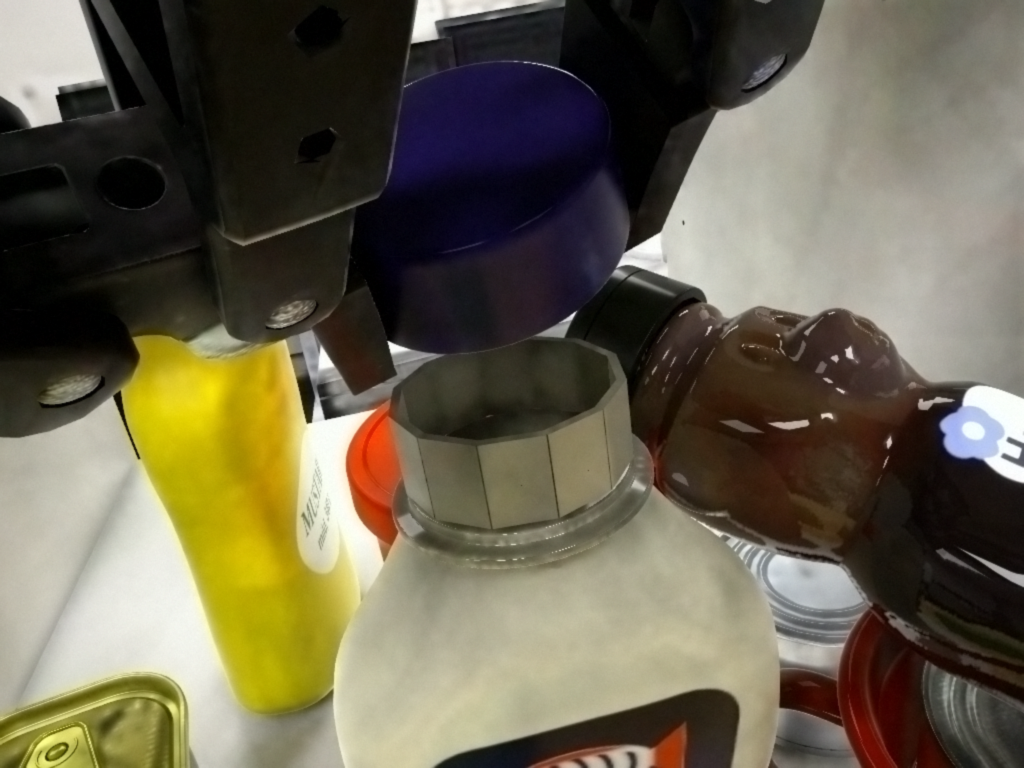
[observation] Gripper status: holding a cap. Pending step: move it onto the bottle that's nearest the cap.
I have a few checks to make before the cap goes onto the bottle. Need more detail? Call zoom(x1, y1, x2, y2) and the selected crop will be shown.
zoom(200, 30, 740, 570)
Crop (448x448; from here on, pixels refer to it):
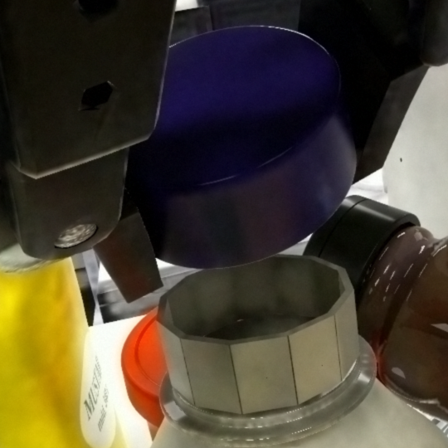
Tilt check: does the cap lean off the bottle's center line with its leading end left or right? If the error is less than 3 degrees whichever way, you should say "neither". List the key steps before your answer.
Leading end at [237, 179]
10 mm back along its center line: [222, 132]
If it were straight, that would be at [228, 120]
The difference has a component of 7.6 px left
At about 6.22 px/mm, that's 7.6 / 6.22 = 1.2 mm
Its top leans asin(1.2 / 10) = 7° that way, so its leading end points right
Answer: Right
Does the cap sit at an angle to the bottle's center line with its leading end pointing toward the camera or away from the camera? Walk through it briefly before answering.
If it were straight, the cap would be seen about 75° from end-on
It's seen about 51° from end-on
Its top leans 75 - 51 = 24° toward the camera, so its leading end points away from the camera
Answer: Away
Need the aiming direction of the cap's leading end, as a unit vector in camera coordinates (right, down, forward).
[0.22, 0.63, 0.74]
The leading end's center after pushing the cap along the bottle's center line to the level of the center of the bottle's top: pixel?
[255, 284]
